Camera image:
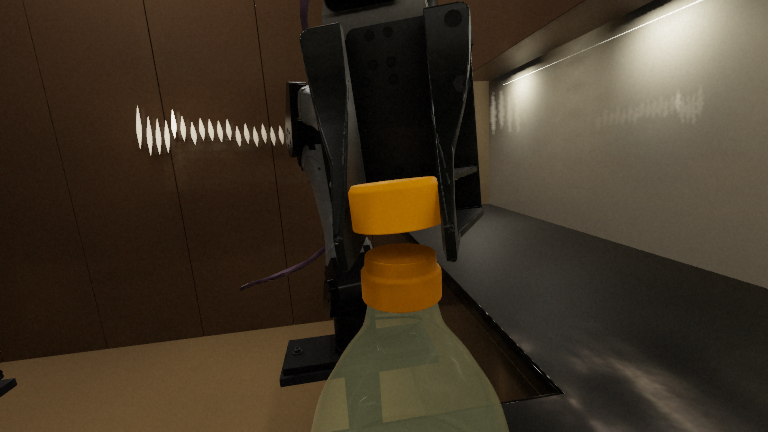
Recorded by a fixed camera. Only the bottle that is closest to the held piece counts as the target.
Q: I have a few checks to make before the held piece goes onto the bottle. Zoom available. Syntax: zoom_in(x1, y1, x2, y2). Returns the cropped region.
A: zoom_in(330, 150, 490, 310)
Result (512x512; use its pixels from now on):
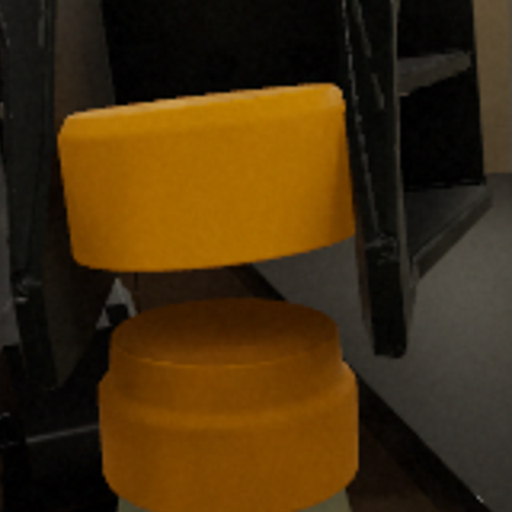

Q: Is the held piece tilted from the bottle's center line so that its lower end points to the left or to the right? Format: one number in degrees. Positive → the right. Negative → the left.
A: 3

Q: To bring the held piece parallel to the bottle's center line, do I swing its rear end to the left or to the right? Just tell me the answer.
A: Right

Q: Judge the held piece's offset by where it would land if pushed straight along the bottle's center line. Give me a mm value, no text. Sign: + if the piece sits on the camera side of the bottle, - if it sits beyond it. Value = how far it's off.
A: 3

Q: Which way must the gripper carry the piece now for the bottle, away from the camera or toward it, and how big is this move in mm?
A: Away from the camera, 3 mm.

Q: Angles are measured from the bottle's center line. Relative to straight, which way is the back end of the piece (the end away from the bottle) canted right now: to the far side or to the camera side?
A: Far side

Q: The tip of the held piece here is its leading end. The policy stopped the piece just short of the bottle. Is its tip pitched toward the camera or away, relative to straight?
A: Its tip is pitched toward the camera.
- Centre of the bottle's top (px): (222, 327)
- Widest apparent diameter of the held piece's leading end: 288 px
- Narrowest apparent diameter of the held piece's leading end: 49 px
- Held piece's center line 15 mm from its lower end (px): (201, 108)
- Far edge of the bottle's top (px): (221, 296)
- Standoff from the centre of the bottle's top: 11 mm
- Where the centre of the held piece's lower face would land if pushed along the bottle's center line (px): (222, 335)
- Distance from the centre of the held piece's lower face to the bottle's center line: 3 mm
